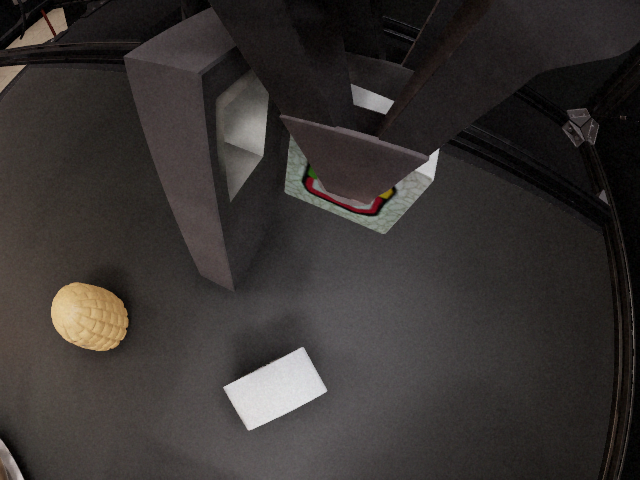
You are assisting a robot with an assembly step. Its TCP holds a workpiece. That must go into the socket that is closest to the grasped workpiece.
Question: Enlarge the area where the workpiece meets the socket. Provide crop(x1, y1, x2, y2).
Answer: crop(140, 0, 420, 280)
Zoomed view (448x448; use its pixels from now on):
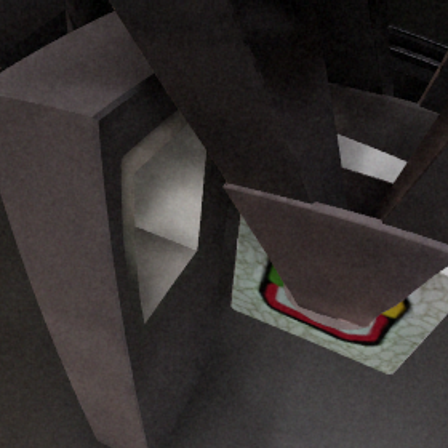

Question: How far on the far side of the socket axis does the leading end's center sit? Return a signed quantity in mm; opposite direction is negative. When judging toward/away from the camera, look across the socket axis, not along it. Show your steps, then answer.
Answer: Leading end at (257, 218), socket at (172, 221)
Gap along the axis ≈ 12.3 mm
Pushed straight in, it lands at (199, 196)
Its miss has a component of 15.8 px to the far side
Scale that way ≈ 1.86 px/mm
Offset = 15.8 / 1.86 = 8.5 mm
Final answer: 8.5

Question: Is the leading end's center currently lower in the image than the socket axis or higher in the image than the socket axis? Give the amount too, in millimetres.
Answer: 6.0 mm higher

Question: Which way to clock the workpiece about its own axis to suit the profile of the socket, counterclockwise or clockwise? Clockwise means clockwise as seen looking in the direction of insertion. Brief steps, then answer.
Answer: Across its leading end, its midline runs from (234, 258) to (278, 184)
Matched to the socket, that would run from (235, 254) to (277, 188)
So it's rolled about 7° counterclockwise
Final answer: clockwise

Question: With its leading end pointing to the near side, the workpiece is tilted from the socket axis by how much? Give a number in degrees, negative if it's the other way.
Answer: 1

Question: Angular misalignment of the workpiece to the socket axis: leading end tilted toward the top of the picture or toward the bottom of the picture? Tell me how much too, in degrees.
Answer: 1 degree down

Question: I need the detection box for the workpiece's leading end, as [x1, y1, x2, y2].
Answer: [229, 116, 292, 308]

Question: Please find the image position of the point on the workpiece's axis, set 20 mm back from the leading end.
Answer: (357, 259)

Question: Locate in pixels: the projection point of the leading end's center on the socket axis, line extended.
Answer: (235, 245)

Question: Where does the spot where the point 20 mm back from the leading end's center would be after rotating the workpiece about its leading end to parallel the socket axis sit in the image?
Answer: (357, 261)

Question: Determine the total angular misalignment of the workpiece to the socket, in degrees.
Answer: 2
